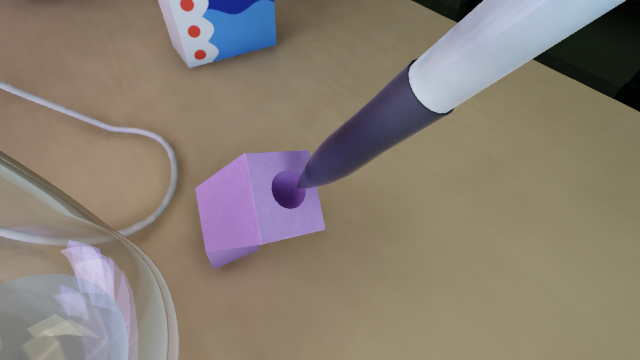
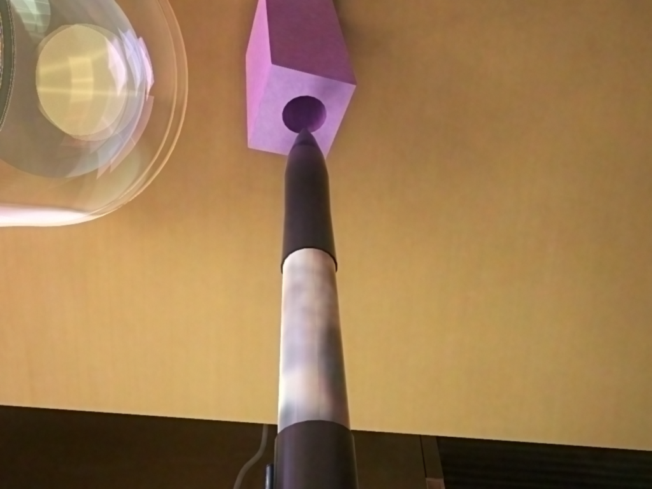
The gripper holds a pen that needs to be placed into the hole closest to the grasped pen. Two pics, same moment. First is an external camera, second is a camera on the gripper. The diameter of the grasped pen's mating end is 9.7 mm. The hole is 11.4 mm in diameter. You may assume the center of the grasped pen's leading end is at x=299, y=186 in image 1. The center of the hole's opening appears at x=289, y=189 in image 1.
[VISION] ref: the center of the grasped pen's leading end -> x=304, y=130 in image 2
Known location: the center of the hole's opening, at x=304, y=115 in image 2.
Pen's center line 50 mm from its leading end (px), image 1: x=429, y=88
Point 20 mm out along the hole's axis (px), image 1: x=329, y=173
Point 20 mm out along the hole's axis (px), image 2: x=312, y=165
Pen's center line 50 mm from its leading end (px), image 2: x=309, y=265
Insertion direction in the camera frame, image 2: [-0.12, -0.74, 0.66]
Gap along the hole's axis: 6.2 mm
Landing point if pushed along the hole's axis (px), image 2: x=302, y=115
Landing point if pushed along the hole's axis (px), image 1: x=288, y=190
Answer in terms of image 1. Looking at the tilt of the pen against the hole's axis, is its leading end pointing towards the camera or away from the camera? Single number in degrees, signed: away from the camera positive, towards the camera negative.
5
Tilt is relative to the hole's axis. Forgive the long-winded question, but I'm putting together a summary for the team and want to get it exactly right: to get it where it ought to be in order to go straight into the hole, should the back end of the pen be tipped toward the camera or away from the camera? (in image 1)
Away
